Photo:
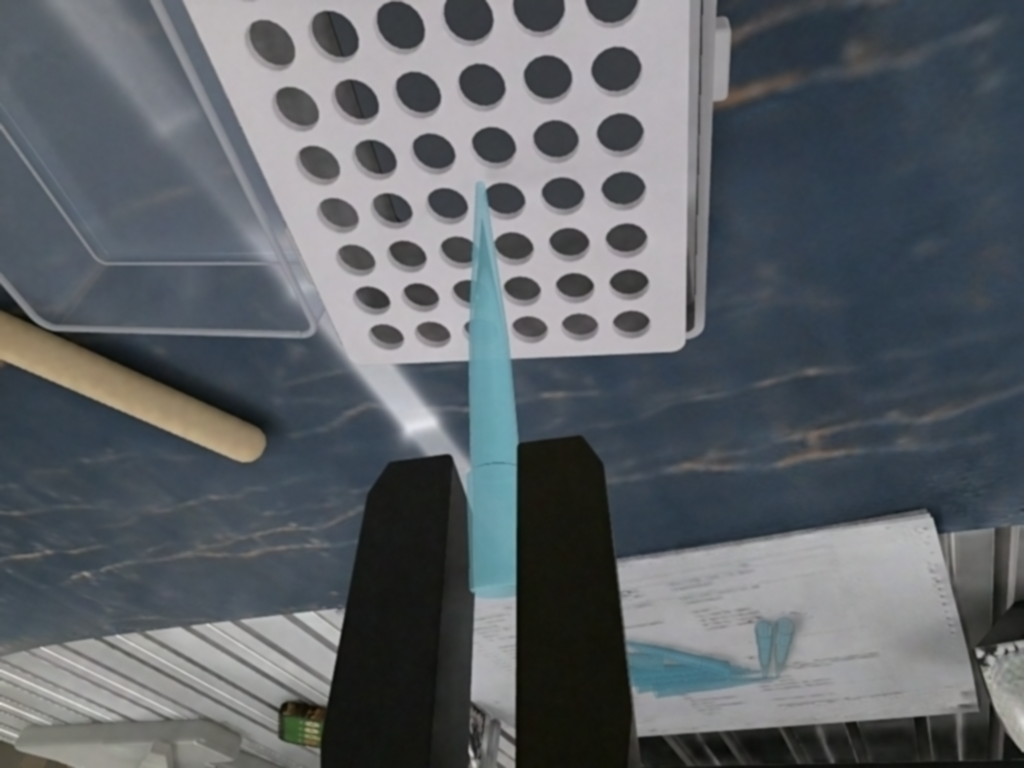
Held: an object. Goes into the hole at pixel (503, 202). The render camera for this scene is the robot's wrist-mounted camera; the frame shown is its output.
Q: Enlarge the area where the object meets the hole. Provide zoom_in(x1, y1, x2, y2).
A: zoom_in(370, 120, 600, 350)
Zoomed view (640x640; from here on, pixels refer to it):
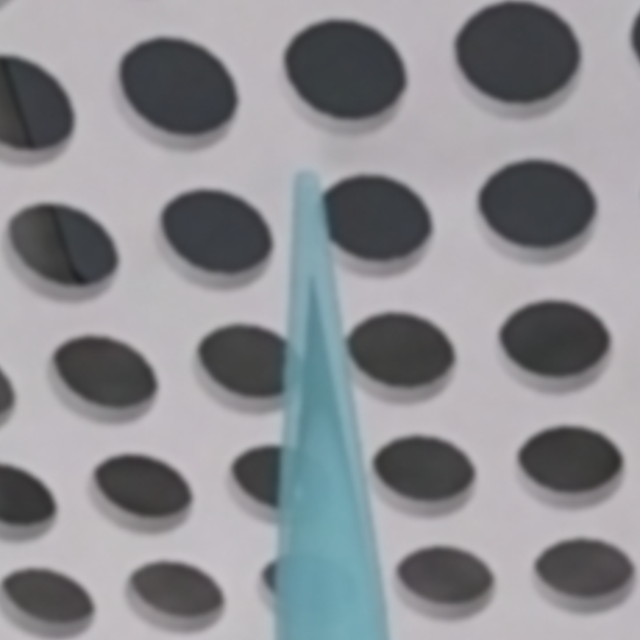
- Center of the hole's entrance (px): (372, 228)
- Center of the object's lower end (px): (306, 178)
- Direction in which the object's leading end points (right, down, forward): [-0.06, -0.89, 0.45]
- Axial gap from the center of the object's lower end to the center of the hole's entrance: 2 mm
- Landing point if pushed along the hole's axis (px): (310, 161)
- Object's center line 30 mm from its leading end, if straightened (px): (231, 496)
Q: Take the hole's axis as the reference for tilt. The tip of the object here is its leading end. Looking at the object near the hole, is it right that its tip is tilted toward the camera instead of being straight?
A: Yes
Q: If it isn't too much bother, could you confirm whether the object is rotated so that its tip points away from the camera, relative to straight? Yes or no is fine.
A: No
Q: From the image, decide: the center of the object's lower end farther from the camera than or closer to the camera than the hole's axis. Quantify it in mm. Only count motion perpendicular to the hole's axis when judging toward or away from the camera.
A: Closer, 4 mm
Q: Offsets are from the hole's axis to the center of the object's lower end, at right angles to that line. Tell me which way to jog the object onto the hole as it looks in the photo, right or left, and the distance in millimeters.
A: Right, 5 millimeters
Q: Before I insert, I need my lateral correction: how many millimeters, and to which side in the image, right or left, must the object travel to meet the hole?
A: 5 mm, right
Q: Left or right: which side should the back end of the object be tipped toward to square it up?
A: Left
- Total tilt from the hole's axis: 17.8 degrees
